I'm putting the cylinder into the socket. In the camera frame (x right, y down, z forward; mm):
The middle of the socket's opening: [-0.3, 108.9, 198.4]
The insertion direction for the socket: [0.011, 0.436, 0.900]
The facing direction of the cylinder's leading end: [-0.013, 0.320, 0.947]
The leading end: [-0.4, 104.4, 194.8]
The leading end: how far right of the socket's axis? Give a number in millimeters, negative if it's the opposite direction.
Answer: 0.0
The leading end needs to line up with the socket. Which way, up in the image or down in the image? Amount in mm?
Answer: down, 2.5 mm
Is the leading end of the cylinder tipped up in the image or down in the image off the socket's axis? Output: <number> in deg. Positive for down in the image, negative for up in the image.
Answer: -7
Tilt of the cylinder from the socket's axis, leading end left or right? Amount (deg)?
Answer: left, 1°
